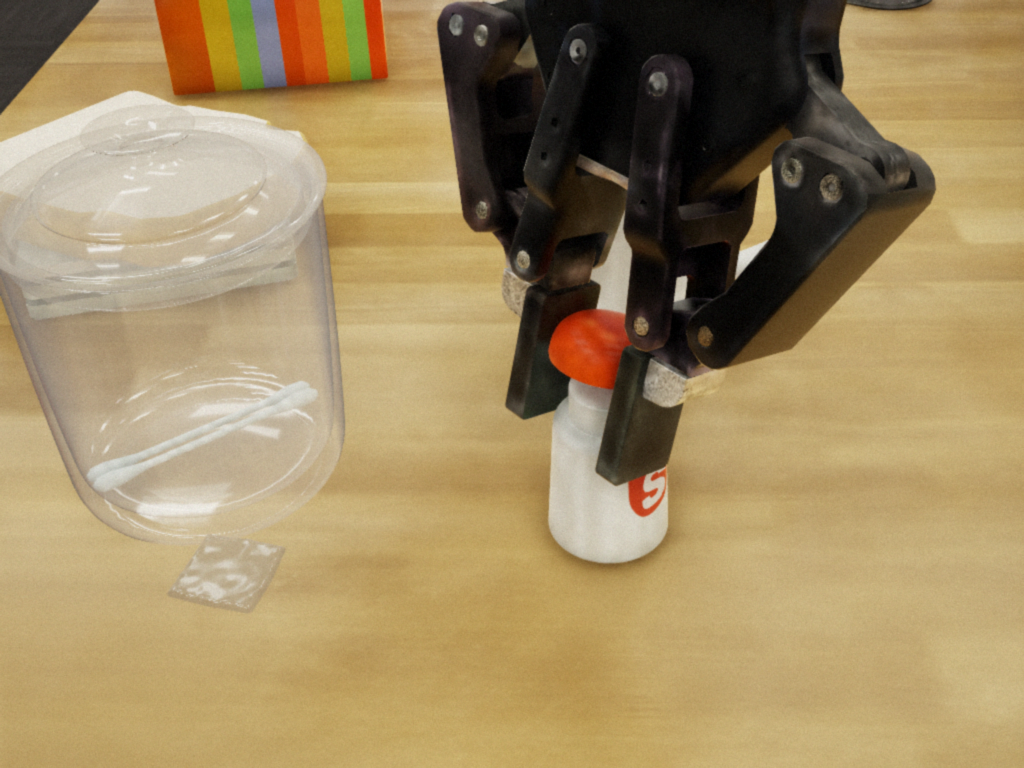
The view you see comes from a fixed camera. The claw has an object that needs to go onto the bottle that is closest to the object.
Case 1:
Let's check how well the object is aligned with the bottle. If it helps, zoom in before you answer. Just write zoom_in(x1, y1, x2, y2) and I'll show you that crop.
zoom_in(550, 280, 730, 460)
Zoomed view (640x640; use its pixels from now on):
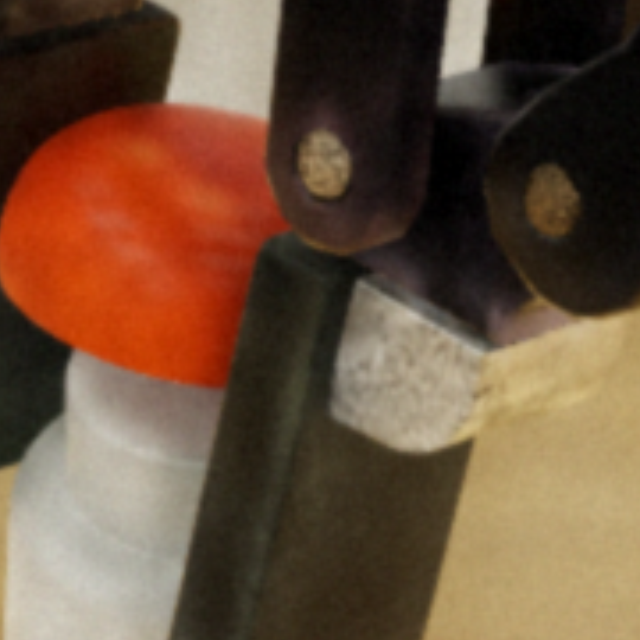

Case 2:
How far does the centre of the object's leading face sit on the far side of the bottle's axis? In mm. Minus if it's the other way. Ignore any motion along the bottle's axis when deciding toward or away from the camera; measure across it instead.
-1.8

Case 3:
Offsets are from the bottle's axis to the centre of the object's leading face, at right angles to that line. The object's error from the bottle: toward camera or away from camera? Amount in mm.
Toward camera, 1.8 mm.

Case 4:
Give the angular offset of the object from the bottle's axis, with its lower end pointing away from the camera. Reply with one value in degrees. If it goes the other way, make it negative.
-9

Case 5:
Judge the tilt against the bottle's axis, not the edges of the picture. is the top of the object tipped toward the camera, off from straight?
no

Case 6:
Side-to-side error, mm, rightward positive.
-1.6 mm
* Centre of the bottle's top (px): (212, 370)
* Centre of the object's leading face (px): (192, 295)
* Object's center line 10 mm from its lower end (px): (217, 174)
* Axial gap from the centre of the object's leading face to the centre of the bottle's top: 8.3 mm
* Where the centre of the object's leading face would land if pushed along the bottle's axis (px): (191, 385)
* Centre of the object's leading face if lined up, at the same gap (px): (213, 280)
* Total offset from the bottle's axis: 2.4 mm
